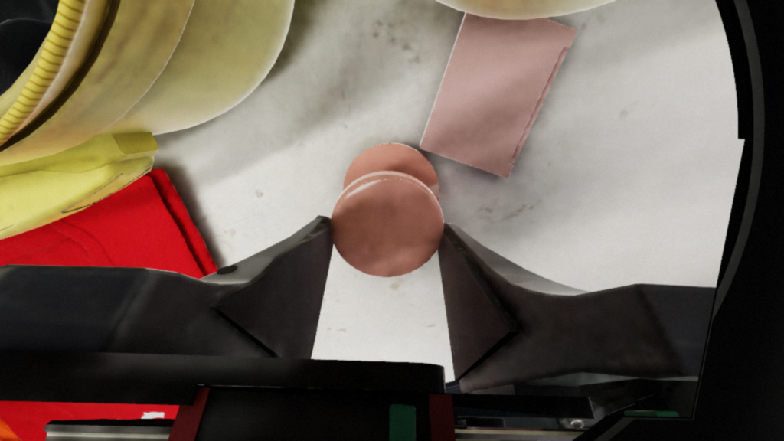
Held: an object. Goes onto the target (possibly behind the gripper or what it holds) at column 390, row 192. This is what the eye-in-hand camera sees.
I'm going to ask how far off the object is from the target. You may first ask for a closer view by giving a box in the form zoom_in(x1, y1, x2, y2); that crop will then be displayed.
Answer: zoom_in(270, 80, 490, 300)
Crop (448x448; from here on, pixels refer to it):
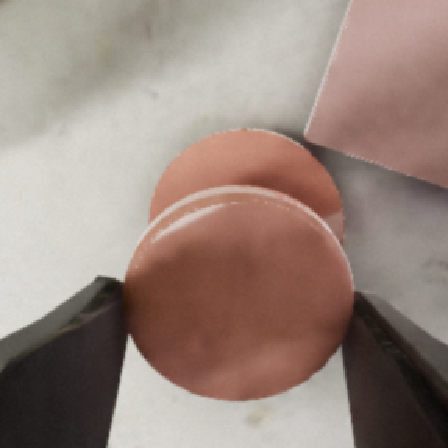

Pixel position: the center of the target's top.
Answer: (245, 230)

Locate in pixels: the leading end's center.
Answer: (238, 293)

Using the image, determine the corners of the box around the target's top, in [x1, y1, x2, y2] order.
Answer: [147, 129, 344, 320]

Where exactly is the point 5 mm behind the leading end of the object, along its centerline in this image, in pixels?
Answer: (238, 302)

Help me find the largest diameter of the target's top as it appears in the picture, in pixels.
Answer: 198 px

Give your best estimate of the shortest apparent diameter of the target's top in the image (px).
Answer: 188 px

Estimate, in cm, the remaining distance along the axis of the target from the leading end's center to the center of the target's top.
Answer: 2.46 cm

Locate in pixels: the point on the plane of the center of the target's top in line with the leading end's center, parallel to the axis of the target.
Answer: (245, 263)

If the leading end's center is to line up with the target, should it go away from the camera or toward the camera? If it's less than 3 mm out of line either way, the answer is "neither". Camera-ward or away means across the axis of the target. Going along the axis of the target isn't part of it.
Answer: toward

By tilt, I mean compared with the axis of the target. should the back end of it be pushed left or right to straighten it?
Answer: left

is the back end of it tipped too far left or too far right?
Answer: right

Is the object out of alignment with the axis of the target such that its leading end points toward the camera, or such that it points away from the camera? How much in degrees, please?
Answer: toward, 2°
